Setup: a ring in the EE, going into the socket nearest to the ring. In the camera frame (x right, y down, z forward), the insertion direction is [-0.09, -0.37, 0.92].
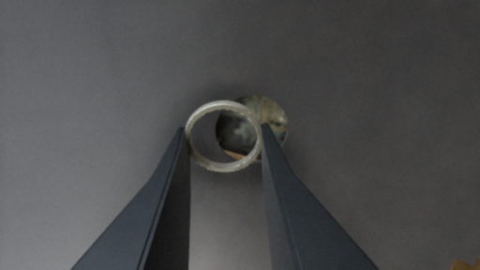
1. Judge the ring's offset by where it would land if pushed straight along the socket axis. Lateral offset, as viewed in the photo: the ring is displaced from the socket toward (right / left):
Left
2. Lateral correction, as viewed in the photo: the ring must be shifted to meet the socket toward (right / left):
Right
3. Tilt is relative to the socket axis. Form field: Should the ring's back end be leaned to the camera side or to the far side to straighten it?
The back end should be leaned 7° to the camera side.
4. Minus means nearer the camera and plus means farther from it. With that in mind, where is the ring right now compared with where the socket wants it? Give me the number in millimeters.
-3.2 mm
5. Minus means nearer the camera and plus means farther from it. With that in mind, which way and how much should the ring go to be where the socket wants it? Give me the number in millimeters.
+3.2 mm
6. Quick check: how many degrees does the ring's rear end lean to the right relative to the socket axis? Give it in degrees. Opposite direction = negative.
-6
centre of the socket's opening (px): [252, 130]
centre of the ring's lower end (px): [224, 136]
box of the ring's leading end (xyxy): [185, 100, 263, 167]
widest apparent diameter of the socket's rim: 74 px
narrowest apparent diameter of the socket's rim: 67 px
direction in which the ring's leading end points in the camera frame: [-0.02, -0.50, 0.87]
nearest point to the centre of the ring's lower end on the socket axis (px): [254, 136]
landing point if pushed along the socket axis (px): [223, 130]
